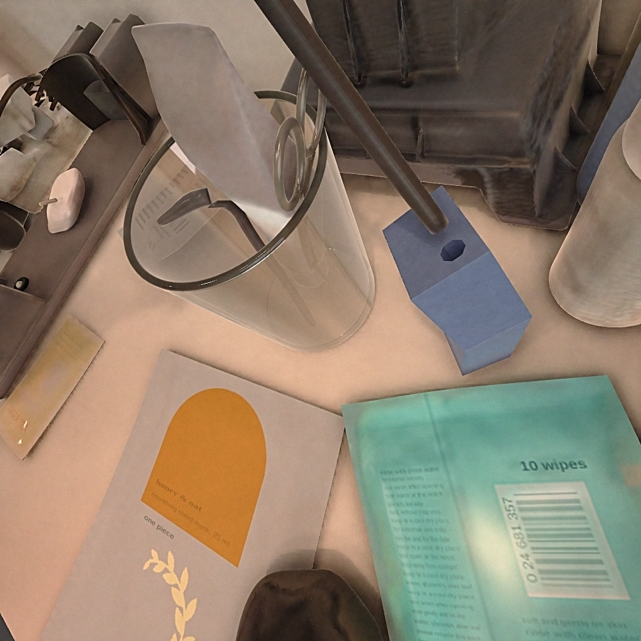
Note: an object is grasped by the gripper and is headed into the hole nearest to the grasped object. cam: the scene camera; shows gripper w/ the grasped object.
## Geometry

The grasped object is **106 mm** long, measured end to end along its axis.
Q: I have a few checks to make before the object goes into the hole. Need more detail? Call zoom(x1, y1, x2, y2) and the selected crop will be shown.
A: zoom(360, 140, 520, 300)
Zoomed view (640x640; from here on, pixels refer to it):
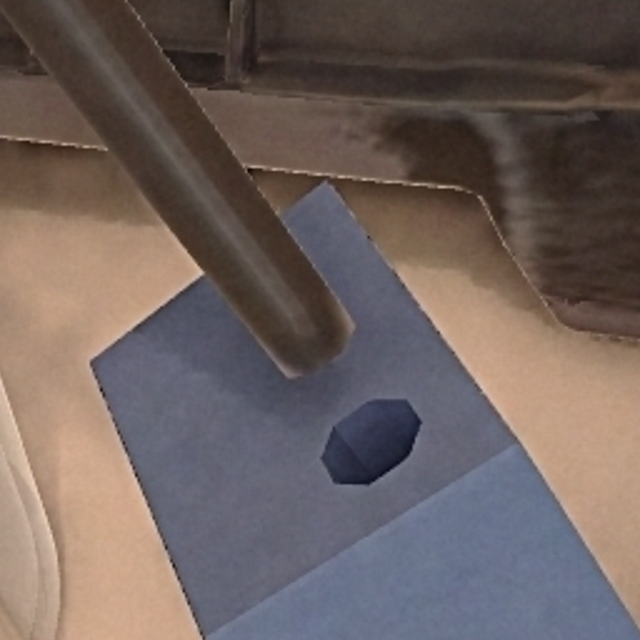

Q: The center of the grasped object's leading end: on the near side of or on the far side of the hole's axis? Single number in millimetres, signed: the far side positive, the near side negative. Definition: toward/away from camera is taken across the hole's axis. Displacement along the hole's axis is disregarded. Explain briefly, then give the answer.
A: Leading end at [317, 346], hole at [369, 442]
Gap along the axis ≈ 8.2 mm
Pushed straight in, it lands at [372, 421]
Its miss has a component of 15.4 px to the far side
Scale that way ≈ 10.6 px/mm
Offset = 15.4 / 10.6 = 1.5 mm
So: 1.5

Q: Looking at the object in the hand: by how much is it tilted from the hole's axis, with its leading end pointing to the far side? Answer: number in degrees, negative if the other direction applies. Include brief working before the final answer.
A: If it were straight, the object would be seen about 49° from end-on
It's seen about 61° from end-on
Its rear end leans 61 - 49 = 12° to the far side, so its leading end points to the near side
So: -12
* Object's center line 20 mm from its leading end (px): [139, 92]
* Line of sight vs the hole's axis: 45°
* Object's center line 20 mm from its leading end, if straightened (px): [151, 122]
